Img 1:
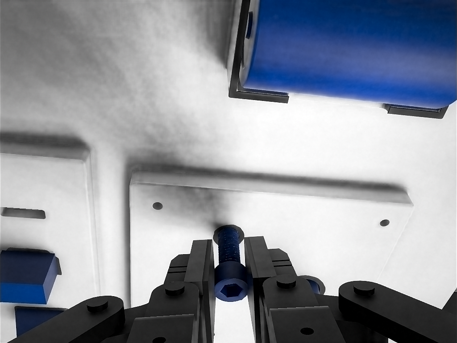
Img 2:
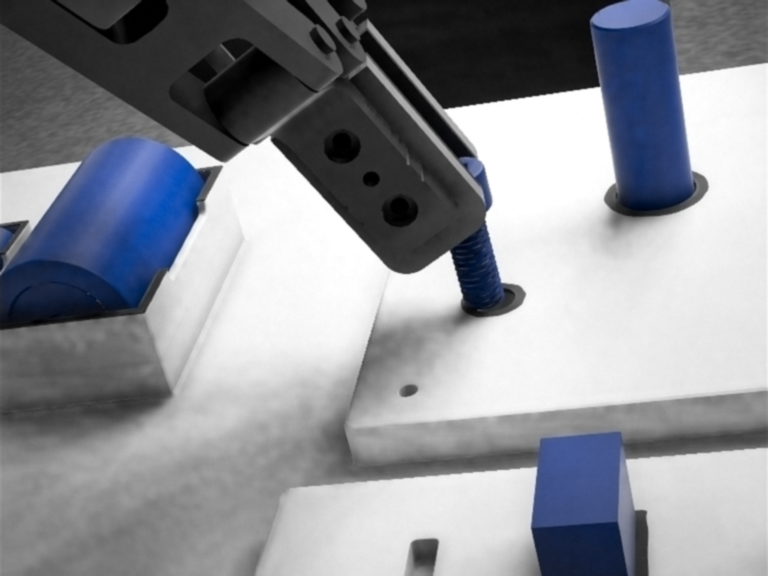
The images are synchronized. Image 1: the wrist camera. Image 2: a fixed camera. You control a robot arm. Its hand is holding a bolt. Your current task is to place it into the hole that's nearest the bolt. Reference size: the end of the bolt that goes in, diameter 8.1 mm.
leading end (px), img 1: (227, 234)
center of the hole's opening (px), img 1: (228, 236)
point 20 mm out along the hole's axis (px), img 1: (230, 275)
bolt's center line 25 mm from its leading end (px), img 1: (230, 283)
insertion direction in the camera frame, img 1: [-0.03, -0.60, 0.80]
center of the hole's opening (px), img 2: (493, 299)
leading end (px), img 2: (484, 299)
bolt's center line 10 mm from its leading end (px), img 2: (473, 256)
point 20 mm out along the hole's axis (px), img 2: (474, 210)
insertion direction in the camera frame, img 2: [0.22, 0.85, 0.48]
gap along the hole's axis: 0 mm
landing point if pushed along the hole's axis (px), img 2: (485, 301)
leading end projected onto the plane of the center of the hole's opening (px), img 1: (227, 233)
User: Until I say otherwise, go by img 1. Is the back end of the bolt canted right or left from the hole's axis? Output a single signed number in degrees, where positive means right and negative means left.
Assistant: +1
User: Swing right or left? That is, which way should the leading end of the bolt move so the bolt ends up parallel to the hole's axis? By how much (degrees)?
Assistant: right, 1 deg
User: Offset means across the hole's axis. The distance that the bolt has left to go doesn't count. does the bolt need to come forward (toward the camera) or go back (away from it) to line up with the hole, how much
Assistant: back, 2 mm
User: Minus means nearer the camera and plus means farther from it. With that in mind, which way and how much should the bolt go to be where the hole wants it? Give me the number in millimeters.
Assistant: +2 mm
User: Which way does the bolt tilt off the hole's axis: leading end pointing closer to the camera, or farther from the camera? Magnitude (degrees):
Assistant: farther, 2 deg
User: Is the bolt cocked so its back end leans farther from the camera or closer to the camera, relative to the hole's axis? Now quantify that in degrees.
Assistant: closer, 2 deg
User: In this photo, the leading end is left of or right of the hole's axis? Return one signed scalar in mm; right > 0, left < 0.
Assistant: 0
